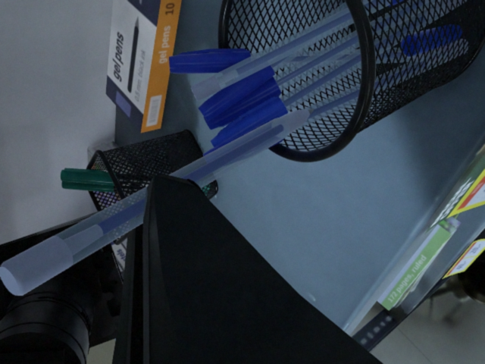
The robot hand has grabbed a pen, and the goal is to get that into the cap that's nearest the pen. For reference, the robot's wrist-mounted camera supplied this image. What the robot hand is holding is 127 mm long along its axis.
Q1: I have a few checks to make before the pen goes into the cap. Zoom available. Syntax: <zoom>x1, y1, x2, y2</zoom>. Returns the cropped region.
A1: <zoom>210, 0, 470, 260</zoom>
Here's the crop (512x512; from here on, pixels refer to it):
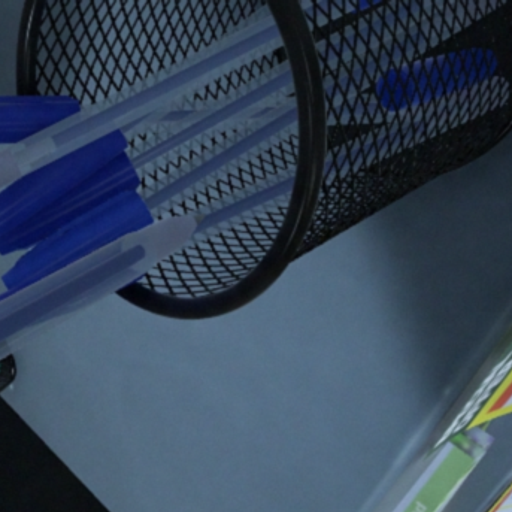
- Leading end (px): [203, 215]
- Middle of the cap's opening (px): [393, 89]
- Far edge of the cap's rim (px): [379, 94]
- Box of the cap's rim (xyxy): [378, 72, 408, 106]
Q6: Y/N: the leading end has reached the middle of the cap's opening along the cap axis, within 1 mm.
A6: No
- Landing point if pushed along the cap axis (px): [392, 148]
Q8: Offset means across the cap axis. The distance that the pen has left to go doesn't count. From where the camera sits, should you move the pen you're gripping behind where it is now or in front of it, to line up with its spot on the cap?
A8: In front
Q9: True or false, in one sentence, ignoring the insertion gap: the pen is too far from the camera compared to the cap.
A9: True, it is too far from the camera.
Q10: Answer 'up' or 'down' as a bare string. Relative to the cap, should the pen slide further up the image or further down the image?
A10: up
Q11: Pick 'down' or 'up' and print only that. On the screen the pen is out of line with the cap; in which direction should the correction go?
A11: up
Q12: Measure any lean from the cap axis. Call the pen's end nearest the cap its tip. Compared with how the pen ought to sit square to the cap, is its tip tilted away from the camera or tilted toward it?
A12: Away from the camera
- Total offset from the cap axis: 13.4 mm
